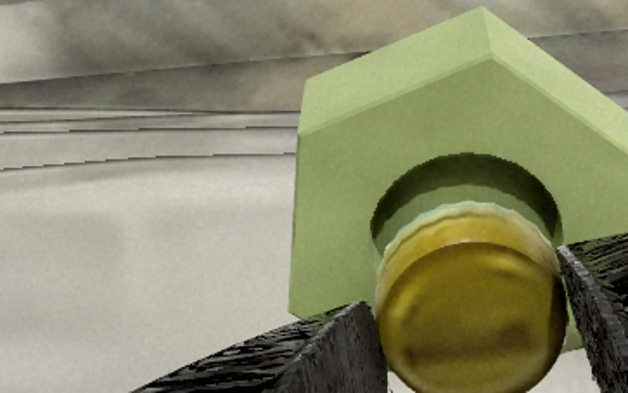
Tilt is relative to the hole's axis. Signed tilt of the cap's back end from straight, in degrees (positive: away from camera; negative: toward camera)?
-6°
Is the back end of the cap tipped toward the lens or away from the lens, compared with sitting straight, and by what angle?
Toward the lens, 6°
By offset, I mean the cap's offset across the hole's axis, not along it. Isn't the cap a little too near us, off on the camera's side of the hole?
Yes
